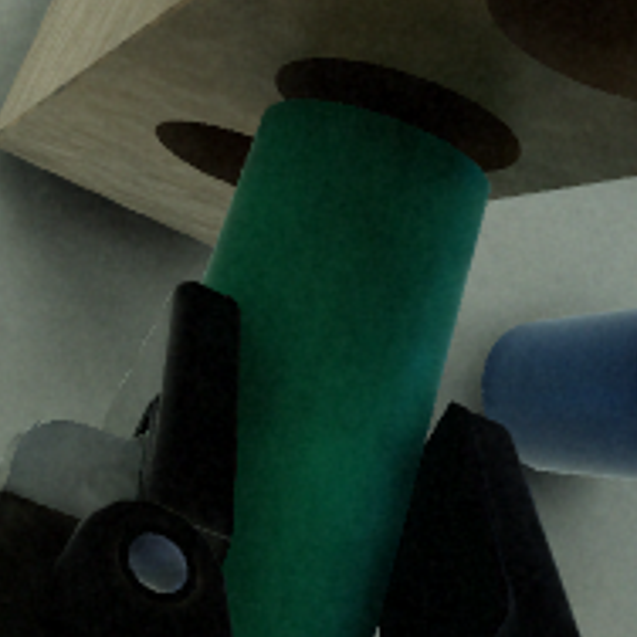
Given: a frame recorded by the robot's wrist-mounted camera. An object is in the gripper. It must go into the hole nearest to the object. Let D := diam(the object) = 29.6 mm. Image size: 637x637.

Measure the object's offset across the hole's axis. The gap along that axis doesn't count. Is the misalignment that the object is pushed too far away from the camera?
Yes
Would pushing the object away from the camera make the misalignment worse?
Yes
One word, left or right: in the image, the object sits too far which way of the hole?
left
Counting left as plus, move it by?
-1 mm
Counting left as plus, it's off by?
1 mm
